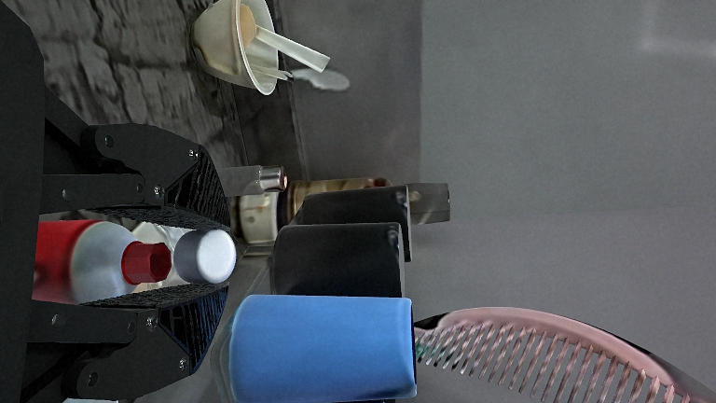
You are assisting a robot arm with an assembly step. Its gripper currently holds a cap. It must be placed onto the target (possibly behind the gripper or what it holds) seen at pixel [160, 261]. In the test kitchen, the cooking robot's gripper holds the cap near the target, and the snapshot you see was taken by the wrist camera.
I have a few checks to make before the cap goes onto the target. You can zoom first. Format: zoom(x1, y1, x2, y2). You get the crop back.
zoom(120, 210, 250, 340)
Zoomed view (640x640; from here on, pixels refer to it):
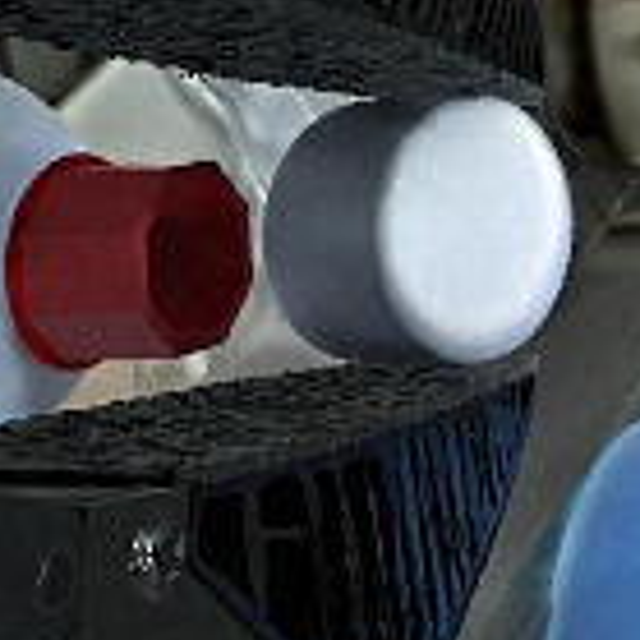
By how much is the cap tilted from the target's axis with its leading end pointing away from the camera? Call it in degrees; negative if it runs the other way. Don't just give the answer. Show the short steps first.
If it were straight, the cap would be seen about 60° from end-on
It's seen about 43° from end-on
Its rear end leans 60 - 43 = 17° closer to the camera, so its leading end points farther from the camera
Answer: +17
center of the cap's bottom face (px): (360, 230)
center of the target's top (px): (196, 257)
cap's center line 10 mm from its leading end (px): (445, 228)
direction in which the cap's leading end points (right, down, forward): [-0.90, 0.07, 0.43]
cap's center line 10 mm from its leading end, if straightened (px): (466, 226)
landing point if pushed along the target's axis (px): (196, 237)
